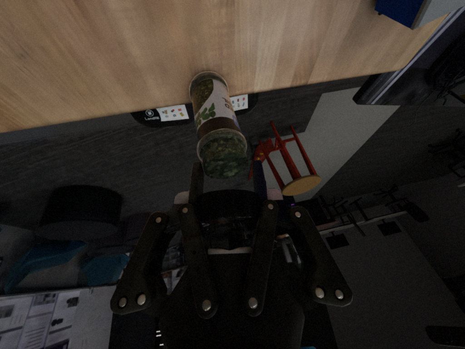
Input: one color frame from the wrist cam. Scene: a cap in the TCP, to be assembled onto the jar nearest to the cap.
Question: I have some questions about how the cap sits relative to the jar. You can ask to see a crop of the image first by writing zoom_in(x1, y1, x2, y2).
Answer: zoom_in(150, 130, 260, 240)
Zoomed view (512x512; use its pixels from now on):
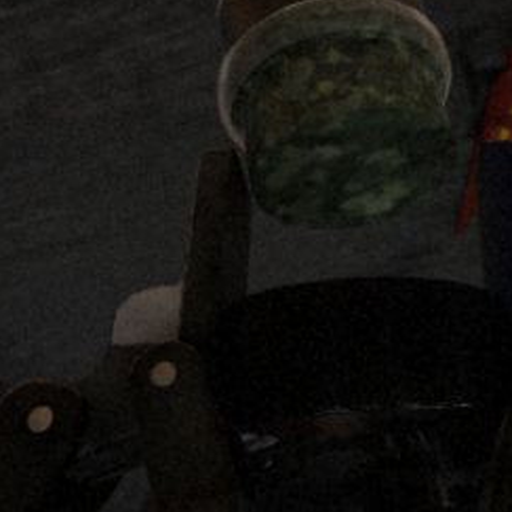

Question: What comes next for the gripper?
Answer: Tilt the cap's back end 10.0 degrees right and 10.0 degrees to the near side, pivoting on its leading end. Move the cap 4.3 mm right and 1.5 mm to the near side. Then slide it straight on.
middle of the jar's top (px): (355, 174)
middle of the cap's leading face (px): (363, 312)
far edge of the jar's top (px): (365, 225)
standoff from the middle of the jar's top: 28.1 mm
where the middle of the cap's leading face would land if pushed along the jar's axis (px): (335, 183)
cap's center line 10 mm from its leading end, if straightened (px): (374, 364)
